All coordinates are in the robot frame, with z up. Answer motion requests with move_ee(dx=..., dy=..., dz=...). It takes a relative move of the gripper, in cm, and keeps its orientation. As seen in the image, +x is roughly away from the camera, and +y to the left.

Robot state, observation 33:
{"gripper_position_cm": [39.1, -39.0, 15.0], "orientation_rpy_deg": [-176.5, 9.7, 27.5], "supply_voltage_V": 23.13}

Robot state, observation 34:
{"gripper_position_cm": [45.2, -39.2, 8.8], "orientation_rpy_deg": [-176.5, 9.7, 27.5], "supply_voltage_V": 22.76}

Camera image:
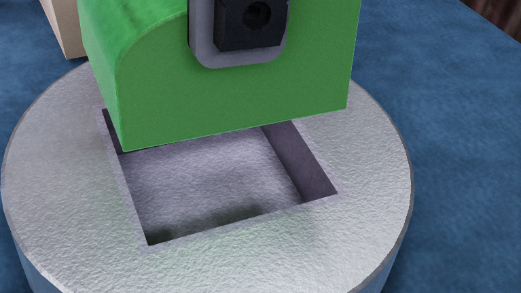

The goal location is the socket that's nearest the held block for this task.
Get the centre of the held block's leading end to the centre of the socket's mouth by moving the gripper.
move_ee(dx=0.3, dy=-0.3, dz=-3.4)

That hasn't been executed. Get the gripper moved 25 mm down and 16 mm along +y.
move_ee(dx=0.0, dy=1.6, dz=-2.5)
